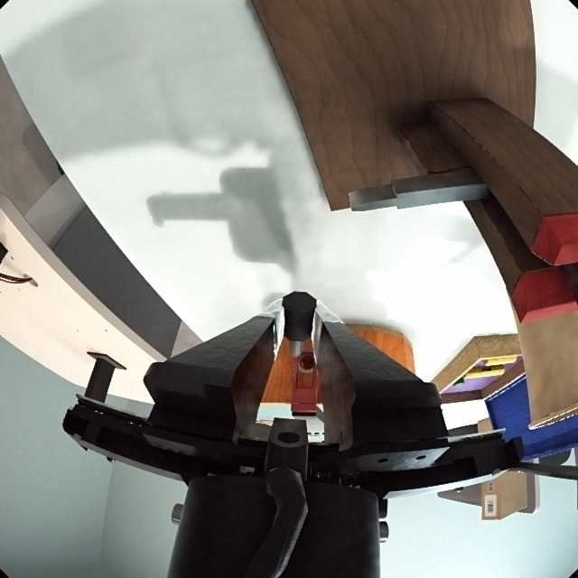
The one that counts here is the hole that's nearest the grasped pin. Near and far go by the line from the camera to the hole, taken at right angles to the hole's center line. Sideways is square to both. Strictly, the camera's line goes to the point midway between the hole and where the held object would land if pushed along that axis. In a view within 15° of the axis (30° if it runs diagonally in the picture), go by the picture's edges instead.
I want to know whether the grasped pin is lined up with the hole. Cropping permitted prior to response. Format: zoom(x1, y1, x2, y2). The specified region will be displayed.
zoom(240, 310, 350, 420)
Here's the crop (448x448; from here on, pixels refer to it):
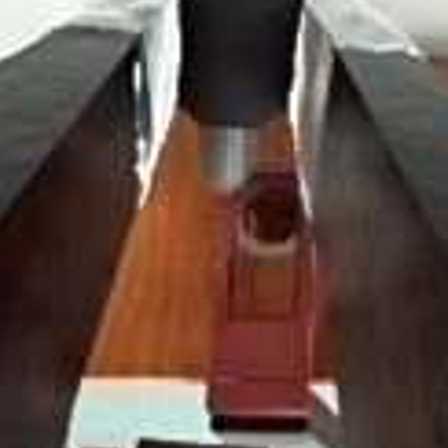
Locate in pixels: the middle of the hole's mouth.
(265, 246)
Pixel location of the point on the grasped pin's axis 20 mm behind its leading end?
(231, 91)
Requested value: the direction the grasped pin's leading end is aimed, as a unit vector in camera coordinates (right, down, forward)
[-0.03, 0.76, 0.64]
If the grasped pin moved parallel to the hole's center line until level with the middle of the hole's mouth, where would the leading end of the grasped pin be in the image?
(257, 237)
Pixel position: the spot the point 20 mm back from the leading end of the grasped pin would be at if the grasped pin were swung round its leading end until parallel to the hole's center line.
(188, 117)
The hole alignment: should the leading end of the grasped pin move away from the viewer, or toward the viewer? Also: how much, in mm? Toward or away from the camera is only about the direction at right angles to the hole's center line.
toward, 2.1 mm
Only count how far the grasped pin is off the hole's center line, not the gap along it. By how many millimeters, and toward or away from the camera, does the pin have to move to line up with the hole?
2.1 mm toward the camera.
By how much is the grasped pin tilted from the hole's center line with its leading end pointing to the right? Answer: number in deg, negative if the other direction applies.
-19
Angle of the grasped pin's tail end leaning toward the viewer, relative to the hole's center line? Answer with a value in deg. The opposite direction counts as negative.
-3
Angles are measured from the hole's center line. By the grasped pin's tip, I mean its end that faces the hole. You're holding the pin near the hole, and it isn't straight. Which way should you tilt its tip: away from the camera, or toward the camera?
away
